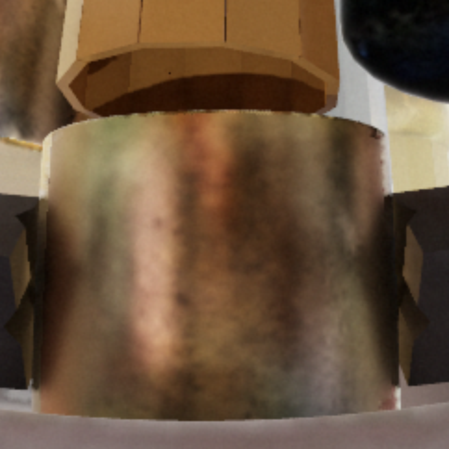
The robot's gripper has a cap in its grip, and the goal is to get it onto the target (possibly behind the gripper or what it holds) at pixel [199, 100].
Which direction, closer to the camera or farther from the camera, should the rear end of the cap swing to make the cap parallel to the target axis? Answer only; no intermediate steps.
closer

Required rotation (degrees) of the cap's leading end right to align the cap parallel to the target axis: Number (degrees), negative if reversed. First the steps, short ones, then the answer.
Leading end at (215, 151)
30 mm back along its center line: (217, 402)
If it were straight, that would be at (211, 404)
The difference has a component of 6.0 px right
At about 9.48 px/mm, that's 6.0 / 9.48 = 0.6 mm
Its rear end leans asin(0.6 / 30) = 1° that way, so its leading end points left
So: 1

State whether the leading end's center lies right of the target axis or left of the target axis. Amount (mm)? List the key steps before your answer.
Leading end at (215, 151), target at (199, 100)
Gap along the axis ≈ 6.6 mm
Pushed straight on, it lands at (216, 100)
Its miss has a component of 16.9 px right
Scale that way ≈ 8.32 px/mm
Offset = 16.9 / 8.32 = 2.0 mm
So: right, 2.0 mm

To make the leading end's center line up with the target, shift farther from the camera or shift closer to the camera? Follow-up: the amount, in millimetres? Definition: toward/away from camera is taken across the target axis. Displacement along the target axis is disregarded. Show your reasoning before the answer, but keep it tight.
Leading end at (215, 151), target at (199, 100)
Gap along the axis ≈ 6.6 mm
Pushed straight on, it lands at (216, 100)
Its miss has a component of 0.4 px farther from the camera
Scale that way ≈ 2.84 px/mm
Offset = 0.4 / 2.84 = 0.1 mm
So: closer, 0.1 mm

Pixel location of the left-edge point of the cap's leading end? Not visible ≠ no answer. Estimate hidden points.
(46, 147)

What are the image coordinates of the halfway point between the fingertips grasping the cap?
(216, 246)

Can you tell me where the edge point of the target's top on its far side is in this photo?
(200, 141)

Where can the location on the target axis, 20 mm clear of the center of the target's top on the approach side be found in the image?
(195, 261)
